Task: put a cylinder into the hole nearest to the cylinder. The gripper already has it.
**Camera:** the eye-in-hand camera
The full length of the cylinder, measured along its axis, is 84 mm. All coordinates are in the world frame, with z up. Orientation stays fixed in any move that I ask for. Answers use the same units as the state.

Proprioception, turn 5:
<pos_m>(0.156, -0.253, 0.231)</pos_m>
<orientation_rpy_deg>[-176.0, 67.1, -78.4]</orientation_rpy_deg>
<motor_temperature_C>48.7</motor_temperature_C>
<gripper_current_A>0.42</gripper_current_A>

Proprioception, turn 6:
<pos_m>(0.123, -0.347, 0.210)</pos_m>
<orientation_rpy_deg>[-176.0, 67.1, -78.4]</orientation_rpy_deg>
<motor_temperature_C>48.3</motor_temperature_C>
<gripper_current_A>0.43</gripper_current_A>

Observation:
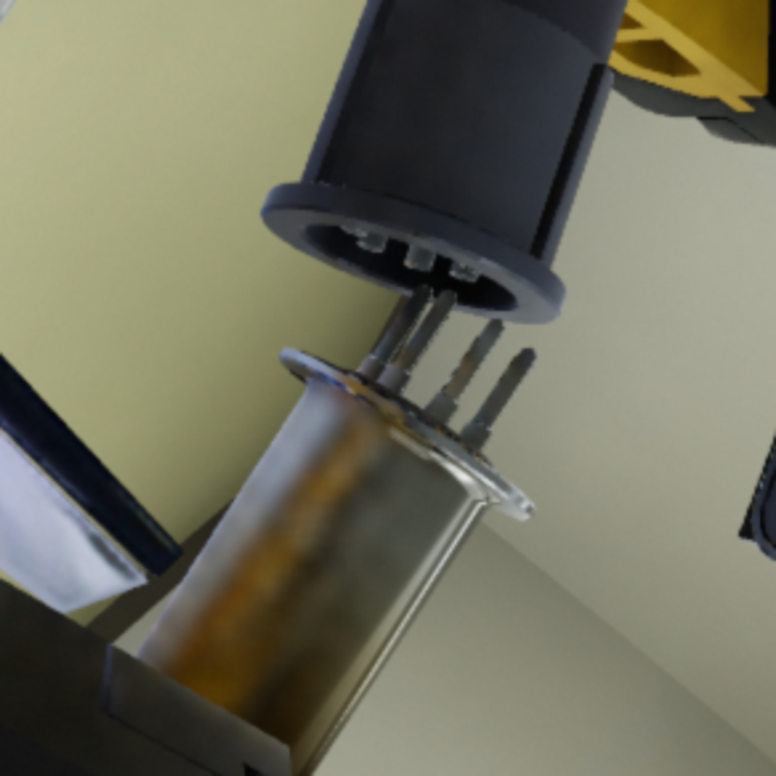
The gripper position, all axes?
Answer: (0.123, -0.347, 0.210)
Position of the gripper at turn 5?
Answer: (0.156, -0.253, 0.231)
